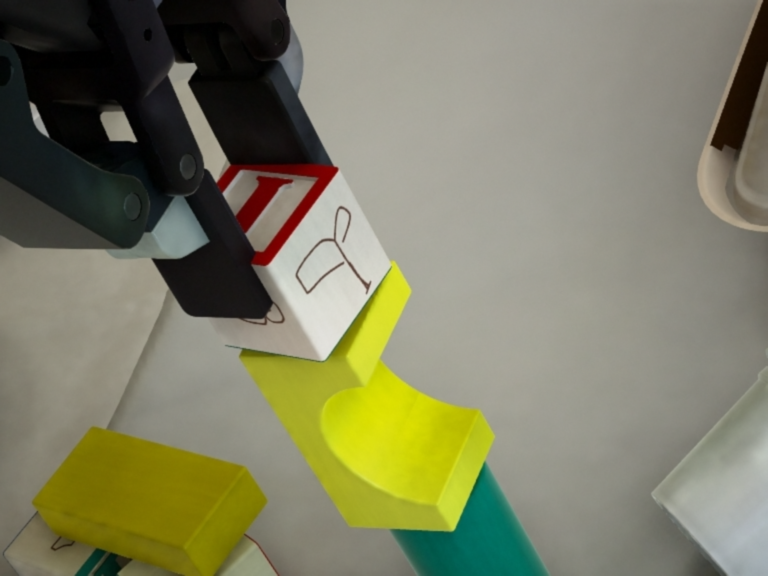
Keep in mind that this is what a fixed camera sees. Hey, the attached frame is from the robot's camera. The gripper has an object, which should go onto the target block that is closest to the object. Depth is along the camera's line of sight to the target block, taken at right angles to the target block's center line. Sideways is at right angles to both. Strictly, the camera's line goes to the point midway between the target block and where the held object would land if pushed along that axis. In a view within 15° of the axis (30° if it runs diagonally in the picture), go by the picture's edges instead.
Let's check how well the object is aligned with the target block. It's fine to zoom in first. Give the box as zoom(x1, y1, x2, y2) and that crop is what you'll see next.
zoom(190, 170, 460, 440)
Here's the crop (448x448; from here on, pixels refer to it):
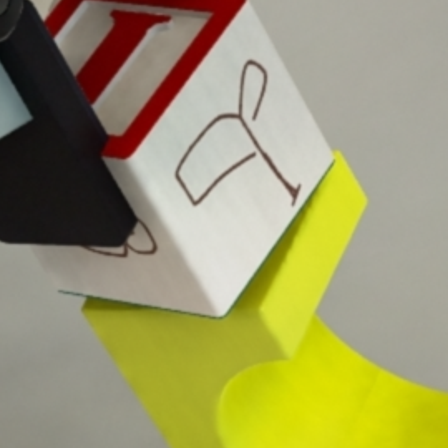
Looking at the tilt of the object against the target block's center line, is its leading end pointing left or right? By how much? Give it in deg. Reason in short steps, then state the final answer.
Leading end at (196, 225)
20 mm back along its center line: (133, 118)
If it were straight, that would be at (132, 119)
The difference has a component of 0.9 px right
At about 7.7 px/mm, that's 0.9 / 7.7 = 0.1 mm
Its tail end leans asin(0.1 / 20) = 0° that way
Answer: 0°
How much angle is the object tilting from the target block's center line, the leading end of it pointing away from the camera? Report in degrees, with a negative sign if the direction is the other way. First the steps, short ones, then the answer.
Leading end at (196, 225)
20 mm back along its center line: (133, 118)
If it were straight, that would be at (132, 119)
The difference has a component of 0.1 px farther from the camera
At about 4.42 px/mm, that's 0.1 / 4.42 = 0.0 mm
Its tail end leans asin(0.0 / 20) = 0° that way
Answer: 0
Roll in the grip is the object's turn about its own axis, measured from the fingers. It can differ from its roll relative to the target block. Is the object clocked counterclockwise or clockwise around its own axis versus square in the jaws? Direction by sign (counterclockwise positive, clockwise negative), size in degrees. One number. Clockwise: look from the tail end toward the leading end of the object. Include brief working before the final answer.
Across its leading end, its midline runs from (137, 306) to (252, 146)
Square in the fingers, that would run from (149, 307) to (241, 145)
So it's rolled about 7° clockwise
Answer: -7
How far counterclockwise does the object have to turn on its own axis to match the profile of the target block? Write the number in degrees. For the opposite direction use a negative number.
9
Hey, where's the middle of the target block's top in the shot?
(209, 228)
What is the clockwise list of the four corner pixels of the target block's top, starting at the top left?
(160, 151), (342, 147), (260, 310), (75, 309)
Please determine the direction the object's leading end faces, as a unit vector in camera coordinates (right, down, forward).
[0.39, 0.70, 0.61]
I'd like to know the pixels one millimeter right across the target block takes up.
7.5
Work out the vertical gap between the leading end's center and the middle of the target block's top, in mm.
2.5 mm
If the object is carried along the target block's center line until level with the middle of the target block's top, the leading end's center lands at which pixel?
(203, 237)
